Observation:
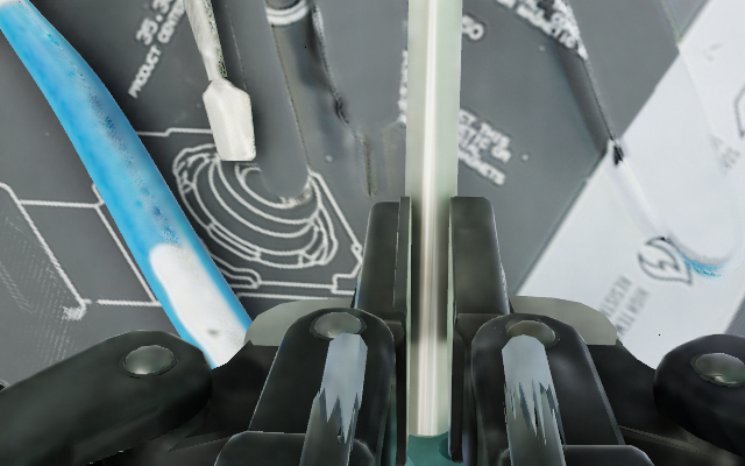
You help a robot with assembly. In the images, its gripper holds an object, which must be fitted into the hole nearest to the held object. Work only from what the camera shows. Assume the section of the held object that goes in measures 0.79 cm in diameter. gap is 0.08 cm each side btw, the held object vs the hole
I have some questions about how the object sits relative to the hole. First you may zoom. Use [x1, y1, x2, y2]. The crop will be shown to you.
[330, 220, 570, 460]
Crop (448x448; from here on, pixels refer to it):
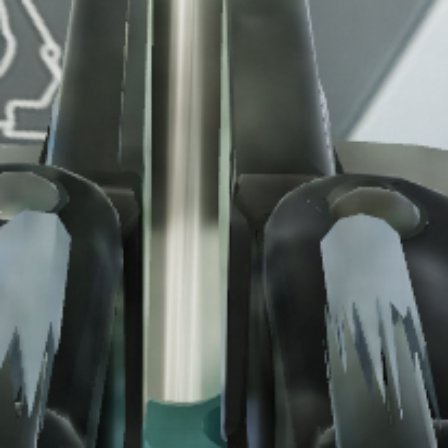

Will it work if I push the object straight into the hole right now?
Not yet. Tilt the object's back end 5.5° nearer to the camera, pivoting on its leading end. Shift the object 7 mm to the right and 2 mm nearer to the camera. Then slide it straight in.
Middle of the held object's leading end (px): x=178, y=392
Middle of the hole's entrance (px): x=258, y=427
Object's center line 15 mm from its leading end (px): x=182, y=221
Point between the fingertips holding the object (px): x=185, y=70
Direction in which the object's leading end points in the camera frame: [-0.01, 0.99, 0.15]
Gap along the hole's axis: 2 mm
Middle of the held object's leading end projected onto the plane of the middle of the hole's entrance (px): x=178, y=414
